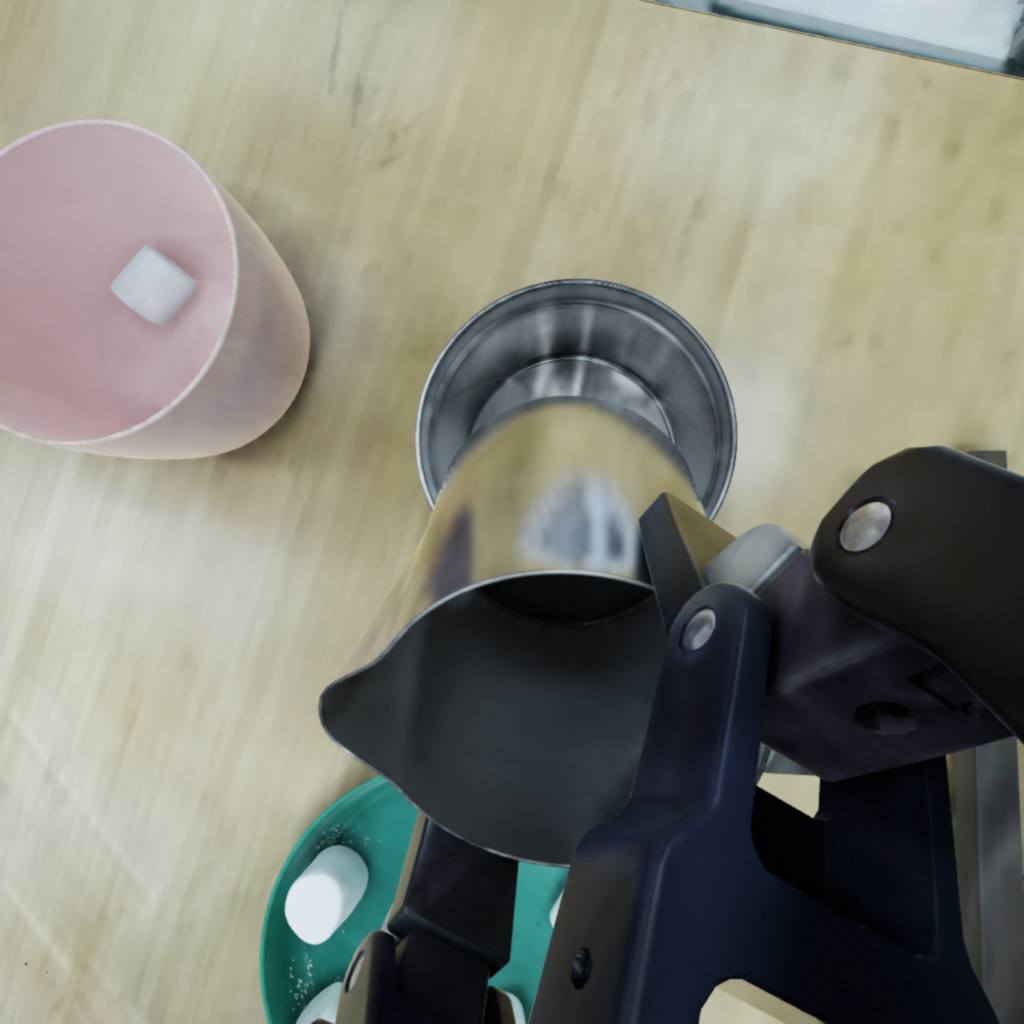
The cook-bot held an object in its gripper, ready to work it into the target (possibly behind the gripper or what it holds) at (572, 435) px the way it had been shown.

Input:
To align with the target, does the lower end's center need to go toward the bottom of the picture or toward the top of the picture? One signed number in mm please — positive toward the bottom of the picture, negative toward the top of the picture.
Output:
-31.0
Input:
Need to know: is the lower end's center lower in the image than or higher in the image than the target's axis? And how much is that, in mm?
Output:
lower, 31.0 mm
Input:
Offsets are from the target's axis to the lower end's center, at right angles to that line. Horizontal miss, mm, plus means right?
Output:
-2.8 mm
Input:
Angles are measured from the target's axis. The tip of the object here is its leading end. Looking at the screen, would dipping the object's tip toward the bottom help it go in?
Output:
Yes
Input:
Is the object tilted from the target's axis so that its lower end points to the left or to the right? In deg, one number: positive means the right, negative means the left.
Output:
+1
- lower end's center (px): (565, 522)
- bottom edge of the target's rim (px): (573, 592)
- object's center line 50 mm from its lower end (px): (564, 618)
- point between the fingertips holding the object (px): (573, 645)
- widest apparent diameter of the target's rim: 314 px
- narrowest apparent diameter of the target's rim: 305 px
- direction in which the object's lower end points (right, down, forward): [0.09, -0.43, 0.90]
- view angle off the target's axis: 11 degrees
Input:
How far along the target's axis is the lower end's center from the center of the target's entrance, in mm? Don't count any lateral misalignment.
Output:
Hard to tell from nearly end-on: roughly 12 to 33 mm. A side view would help.
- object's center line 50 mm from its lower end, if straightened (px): (568, 515)
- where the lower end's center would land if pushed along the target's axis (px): (564, 524)
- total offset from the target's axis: 31.2 mm
